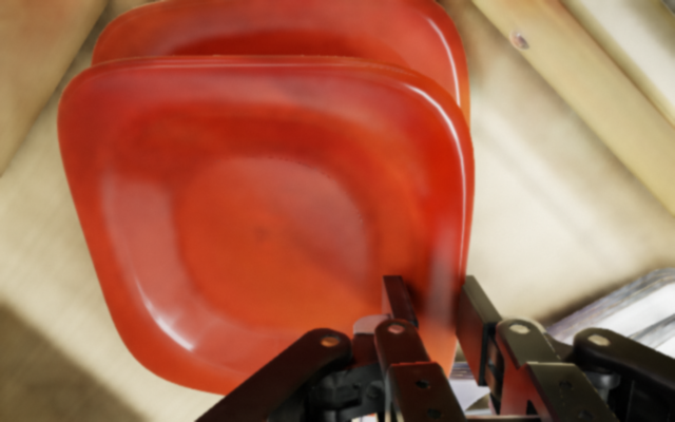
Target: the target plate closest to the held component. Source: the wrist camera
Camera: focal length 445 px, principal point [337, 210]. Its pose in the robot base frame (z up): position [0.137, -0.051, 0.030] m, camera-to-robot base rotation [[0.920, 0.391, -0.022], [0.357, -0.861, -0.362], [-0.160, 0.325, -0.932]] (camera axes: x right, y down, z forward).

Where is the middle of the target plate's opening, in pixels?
[275, 195]
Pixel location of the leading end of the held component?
[271, 247]
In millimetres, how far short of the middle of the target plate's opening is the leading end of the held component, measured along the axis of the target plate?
14.2 mm
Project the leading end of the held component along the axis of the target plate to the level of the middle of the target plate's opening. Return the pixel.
[281, 234]
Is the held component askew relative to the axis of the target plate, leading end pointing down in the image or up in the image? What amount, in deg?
up, 7 deg
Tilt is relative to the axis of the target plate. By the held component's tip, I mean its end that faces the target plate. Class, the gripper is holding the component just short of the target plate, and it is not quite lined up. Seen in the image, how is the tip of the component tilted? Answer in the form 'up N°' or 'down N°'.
up 7°
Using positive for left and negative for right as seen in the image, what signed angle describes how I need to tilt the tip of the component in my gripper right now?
3°
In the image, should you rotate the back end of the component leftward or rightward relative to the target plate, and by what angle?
Rightward, 3°
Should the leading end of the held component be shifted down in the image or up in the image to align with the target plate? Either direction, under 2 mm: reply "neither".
up
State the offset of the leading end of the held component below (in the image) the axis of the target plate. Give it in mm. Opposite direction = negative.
17.6
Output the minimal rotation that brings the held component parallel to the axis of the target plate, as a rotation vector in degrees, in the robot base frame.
[-8, 0, 0]
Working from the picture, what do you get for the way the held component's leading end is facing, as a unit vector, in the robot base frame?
[0.00, 0.13, -0.99]
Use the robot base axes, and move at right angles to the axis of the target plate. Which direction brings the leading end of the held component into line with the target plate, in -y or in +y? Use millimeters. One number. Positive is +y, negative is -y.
15.8
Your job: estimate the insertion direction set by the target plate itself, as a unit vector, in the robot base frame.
[0.00, 0.00, -1.00]
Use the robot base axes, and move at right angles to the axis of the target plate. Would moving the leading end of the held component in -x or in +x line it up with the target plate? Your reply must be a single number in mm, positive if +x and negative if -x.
-8.0
